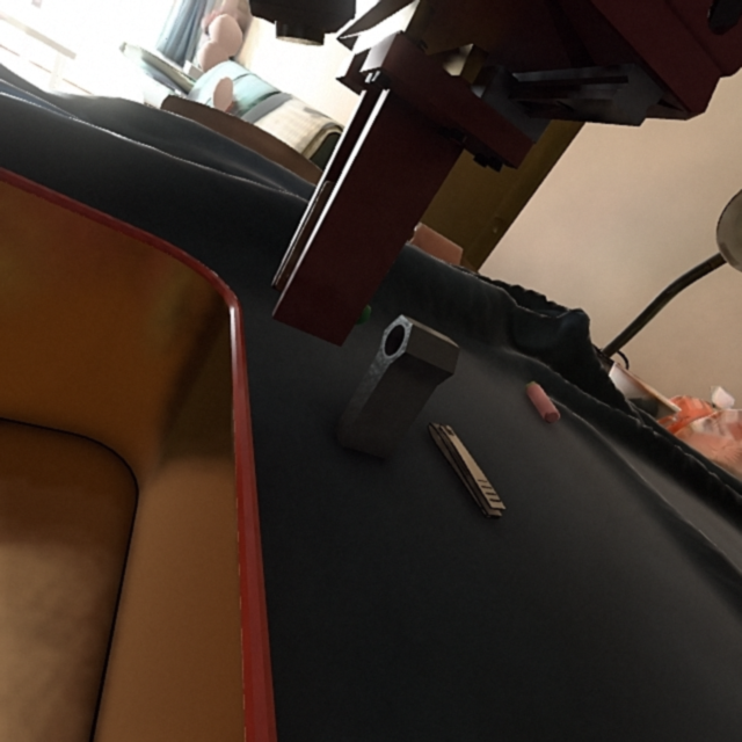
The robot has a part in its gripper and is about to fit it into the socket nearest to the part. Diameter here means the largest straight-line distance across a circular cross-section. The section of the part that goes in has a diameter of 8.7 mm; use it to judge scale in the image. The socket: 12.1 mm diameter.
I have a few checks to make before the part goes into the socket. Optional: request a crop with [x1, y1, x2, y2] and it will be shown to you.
[310, 270, 430, 390]
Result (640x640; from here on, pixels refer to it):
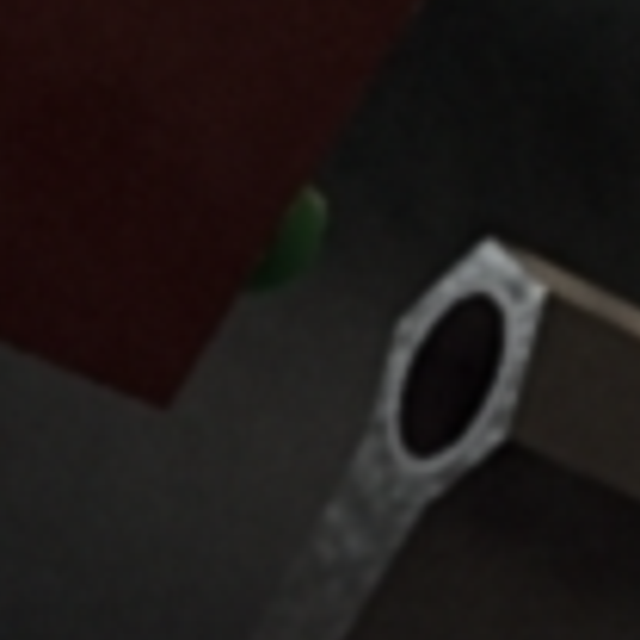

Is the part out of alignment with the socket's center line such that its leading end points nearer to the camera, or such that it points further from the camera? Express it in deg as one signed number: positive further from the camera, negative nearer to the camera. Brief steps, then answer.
If it were straight, the part would be seen about 65° from end-on
It's seen about 68° from end-on
Its rear end leans 68 - 65 = 3° further from the camera, so its leading end points nearer to the camera
Answer: -3

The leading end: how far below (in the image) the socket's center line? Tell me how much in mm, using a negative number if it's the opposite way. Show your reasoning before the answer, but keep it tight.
Leading end at [315, 245], socket at [450, 375]
Gap along the axis ≈ 12.3 mm
Pushed straight in, it lands at [461, 317]
Its miss has a component of 57.5 px toward the top of the picture
Scale that way ≈ 14.85 px/mm
Offset = 57.5 / 14.85 = 3.9 mm
Answer: -3.9

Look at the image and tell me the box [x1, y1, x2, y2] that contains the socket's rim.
[396, 291, 506, 459]

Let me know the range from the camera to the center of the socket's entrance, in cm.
15.7 cm
